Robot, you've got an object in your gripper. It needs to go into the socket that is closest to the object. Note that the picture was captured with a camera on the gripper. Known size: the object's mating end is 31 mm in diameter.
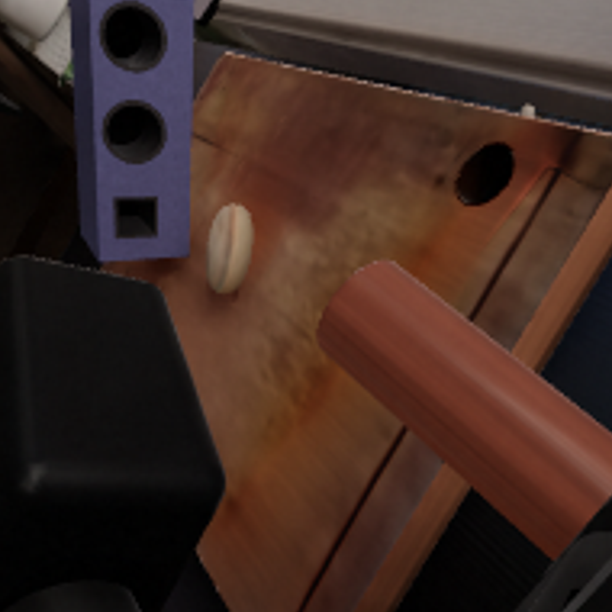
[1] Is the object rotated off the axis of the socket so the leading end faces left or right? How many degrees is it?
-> 15 degrees left

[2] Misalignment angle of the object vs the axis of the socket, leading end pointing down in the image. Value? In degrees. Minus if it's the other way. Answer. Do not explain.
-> -19

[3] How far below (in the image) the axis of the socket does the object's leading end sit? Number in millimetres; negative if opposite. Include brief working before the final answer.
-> Leading end at (355, 304), socket at (135, 132)
Gap along the axis ≈ 280.9 mm
Pushed straight in, it lands at (109, 111)
Its miss has a component of 24.5 px up in the image
Scale that way ≈ 1.74 px/mm
Offset = 24.5 / 1.74 = 14.1 mm
Final answer: -14.1

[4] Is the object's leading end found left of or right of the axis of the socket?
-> left
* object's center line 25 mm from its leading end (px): (422, 360)
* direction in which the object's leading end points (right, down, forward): [-0.71, -0.60, 0.38]
